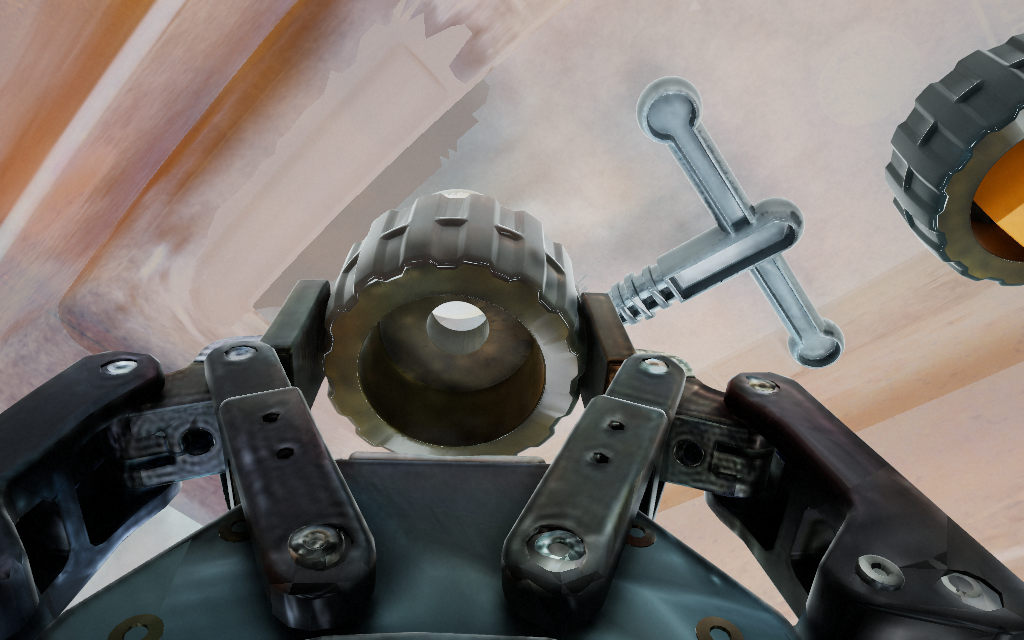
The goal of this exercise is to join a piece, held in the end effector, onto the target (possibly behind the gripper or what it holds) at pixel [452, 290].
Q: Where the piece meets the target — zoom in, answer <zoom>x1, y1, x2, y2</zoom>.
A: <zoom>300, 40, 690, 430</zoom>
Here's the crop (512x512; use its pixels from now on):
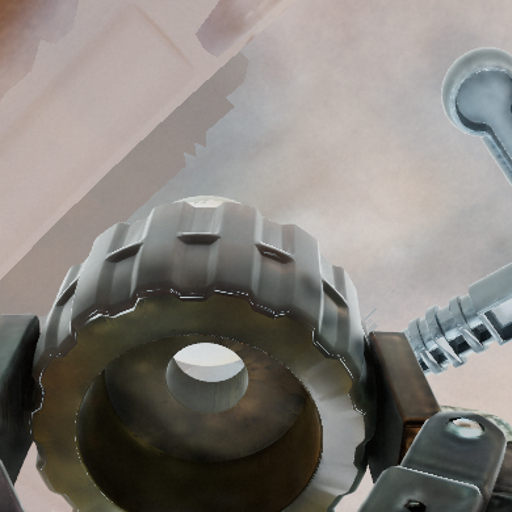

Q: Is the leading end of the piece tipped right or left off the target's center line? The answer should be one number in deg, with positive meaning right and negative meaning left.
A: 0

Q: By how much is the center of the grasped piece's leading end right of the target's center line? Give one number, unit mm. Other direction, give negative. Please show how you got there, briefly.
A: Leading end at (211, 346), target at (200, 329)
Gap along the axis ≈ 5.6 mm
Pushed straight on, it lands at (213, 330)
Its miss has a component of 12.9 px right
Scale that way ≈ 4.99 px/mm
Offset = 12.9 / 4.99 = 2.6 mm
Answer: 2.6

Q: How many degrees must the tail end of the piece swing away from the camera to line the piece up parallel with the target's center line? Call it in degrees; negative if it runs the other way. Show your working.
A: If it were straight, the piece would be seen about 36° from end-on
It's seen about 30° from end-on
Its tail end leans 36 - 30 = 6° toward the camera, so its leading end points away from the camera
Answer: 6
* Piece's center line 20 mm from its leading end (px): (204, 403)
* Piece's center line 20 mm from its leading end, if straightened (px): (201, 412)
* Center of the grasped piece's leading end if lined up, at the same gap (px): (197, 345)
